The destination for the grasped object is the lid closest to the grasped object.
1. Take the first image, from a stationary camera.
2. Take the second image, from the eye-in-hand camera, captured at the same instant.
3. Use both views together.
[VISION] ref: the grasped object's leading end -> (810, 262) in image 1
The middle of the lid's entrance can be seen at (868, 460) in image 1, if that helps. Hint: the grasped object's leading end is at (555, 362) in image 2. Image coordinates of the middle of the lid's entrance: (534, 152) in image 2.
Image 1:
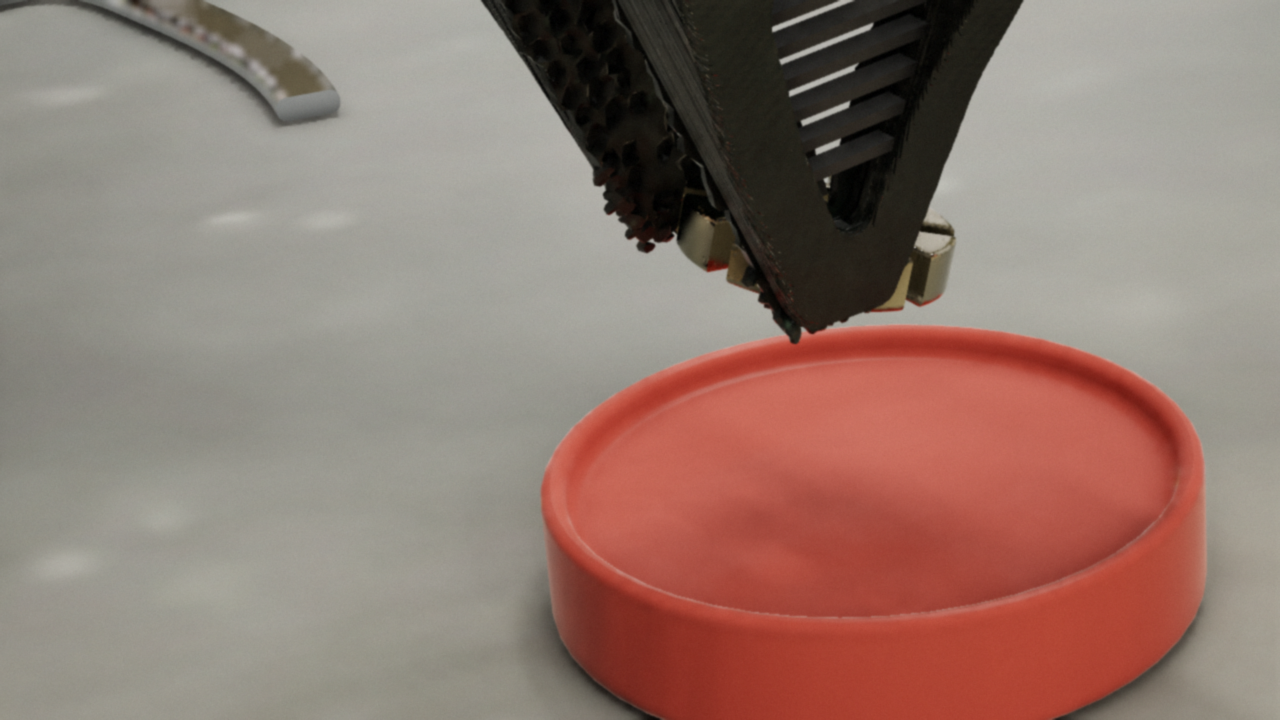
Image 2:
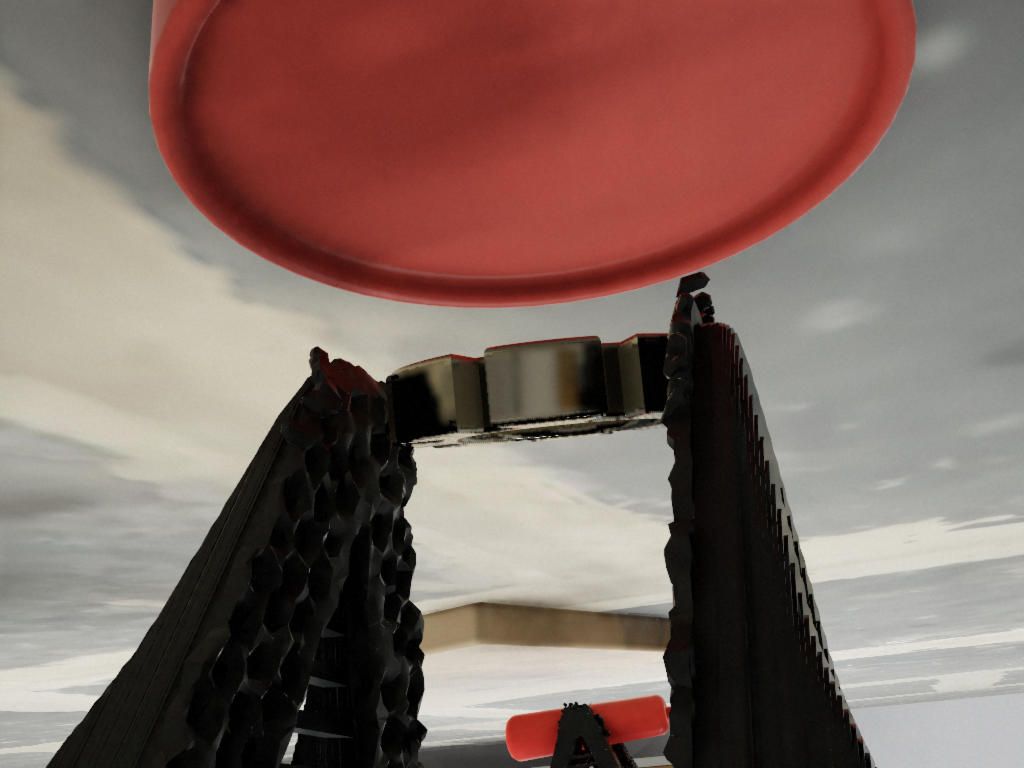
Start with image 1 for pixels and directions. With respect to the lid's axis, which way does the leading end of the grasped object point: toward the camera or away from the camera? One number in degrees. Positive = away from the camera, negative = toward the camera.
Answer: -5

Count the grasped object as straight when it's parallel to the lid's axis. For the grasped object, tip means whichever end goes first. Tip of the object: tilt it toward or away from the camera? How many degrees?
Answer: Away, 5°

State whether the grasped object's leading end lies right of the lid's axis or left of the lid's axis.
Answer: left

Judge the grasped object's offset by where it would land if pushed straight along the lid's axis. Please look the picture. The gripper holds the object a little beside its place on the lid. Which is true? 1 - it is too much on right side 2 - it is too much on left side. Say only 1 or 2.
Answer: 2

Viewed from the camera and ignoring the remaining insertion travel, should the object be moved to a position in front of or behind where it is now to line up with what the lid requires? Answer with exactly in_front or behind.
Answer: behind

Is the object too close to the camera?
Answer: Yes.

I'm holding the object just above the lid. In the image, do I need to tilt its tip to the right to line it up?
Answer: Yes

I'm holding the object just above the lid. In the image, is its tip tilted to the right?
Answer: No
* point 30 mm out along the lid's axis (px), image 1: (856, 262)
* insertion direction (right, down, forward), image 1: [0.09, 0.90, 0.42]
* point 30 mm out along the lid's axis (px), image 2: (557, 372)
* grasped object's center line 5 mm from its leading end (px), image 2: (560, 408)
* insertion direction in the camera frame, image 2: [-0.08, -0.93, 0.36]
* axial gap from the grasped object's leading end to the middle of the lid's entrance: 31.4 mm
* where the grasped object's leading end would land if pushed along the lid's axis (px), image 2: (530, 121)
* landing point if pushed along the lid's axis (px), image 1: (825, 470)
